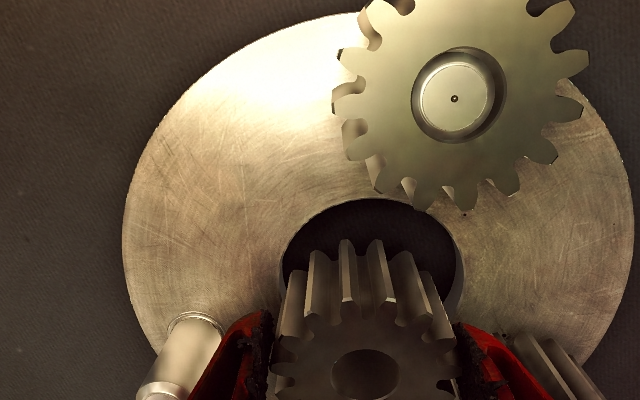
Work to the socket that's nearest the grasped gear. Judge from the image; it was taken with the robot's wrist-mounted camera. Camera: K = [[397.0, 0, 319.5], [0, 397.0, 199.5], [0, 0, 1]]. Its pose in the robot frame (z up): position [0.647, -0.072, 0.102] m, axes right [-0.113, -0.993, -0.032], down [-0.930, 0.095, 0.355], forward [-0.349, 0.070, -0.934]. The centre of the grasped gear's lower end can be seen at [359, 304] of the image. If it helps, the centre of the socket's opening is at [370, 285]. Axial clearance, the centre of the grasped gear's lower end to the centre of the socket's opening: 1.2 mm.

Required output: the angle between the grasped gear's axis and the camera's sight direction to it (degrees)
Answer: 38°
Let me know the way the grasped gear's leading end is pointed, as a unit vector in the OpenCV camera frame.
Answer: [0.03, -0.39, 0.92]
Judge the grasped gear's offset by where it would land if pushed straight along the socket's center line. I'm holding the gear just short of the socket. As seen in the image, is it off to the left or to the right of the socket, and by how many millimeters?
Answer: To the left, 3.9 mm
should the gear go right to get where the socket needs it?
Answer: yes
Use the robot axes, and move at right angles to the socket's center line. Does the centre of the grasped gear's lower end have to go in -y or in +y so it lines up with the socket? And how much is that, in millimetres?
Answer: -y, 3.7 mm
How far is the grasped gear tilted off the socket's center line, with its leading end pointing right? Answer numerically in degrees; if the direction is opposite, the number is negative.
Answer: 0
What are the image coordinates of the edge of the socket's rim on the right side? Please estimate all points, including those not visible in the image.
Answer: [464, 275]
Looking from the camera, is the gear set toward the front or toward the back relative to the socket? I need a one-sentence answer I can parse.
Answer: It is set toward the back.
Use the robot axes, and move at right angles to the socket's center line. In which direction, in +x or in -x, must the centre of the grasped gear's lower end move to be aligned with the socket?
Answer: +x
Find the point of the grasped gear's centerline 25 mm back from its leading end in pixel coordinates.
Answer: [365, 376]
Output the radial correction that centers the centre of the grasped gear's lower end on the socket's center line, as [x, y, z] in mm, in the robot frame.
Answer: [5.3, -3.7, 0.0]
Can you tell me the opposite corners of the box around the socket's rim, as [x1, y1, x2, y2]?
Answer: [279, 199, 463, 358]
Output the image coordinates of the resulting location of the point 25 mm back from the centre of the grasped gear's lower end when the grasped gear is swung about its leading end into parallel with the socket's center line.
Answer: [365, 373]
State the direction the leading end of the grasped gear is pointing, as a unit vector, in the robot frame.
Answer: [0.03, 0.00, -1.00]
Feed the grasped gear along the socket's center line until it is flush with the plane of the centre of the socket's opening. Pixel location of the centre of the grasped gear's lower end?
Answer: [358, 302]
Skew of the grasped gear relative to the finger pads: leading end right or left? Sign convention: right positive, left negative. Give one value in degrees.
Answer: 0
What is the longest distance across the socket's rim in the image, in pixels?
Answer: 185 px
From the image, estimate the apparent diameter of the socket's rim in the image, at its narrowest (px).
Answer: 157 px
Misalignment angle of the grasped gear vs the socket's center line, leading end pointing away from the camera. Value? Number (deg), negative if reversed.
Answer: -2
